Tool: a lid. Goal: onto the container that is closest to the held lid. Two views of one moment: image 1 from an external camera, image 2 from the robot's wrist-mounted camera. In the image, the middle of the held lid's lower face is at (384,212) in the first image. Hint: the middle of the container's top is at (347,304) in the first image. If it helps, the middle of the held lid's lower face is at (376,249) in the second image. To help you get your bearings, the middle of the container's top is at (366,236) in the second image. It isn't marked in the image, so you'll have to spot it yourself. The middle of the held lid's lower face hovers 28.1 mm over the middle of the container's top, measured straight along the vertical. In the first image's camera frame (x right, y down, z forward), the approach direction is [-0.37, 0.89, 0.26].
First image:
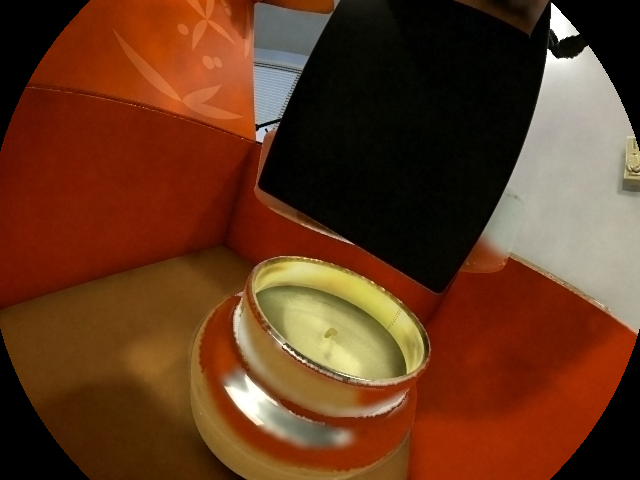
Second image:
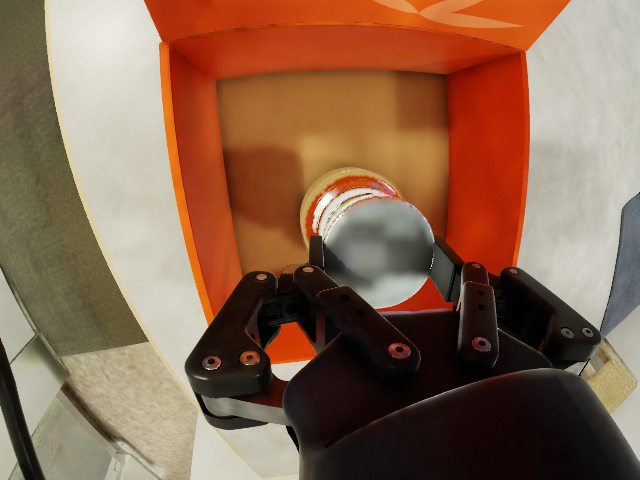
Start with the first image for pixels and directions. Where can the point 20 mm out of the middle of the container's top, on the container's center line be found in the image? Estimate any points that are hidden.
(378,243)
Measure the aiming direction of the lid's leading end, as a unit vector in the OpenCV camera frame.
[-0.20, 0.92, 0.34]
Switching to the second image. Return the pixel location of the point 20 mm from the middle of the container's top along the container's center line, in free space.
(375,247)
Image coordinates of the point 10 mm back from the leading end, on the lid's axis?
(380,253)
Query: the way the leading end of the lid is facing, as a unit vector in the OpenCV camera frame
[0.00, -0.19, 0.98]
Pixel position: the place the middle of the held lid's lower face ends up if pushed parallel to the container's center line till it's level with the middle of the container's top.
(363,234)
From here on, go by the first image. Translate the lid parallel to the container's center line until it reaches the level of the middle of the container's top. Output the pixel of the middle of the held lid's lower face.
(340,303)
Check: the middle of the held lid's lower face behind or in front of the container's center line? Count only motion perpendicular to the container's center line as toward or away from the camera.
in front
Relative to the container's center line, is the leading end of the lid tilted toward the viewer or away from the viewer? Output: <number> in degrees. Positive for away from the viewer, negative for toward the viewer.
7
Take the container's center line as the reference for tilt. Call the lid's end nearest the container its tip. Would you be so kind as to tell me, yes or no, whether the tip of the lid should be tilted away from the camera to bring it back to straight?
No
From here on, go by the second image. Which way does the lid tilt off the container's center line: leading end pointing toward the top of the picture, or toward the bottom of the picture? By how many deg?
8° down
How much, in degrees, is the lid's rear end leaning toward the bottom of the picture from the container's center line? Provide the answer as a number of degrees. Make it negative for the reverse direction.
-8
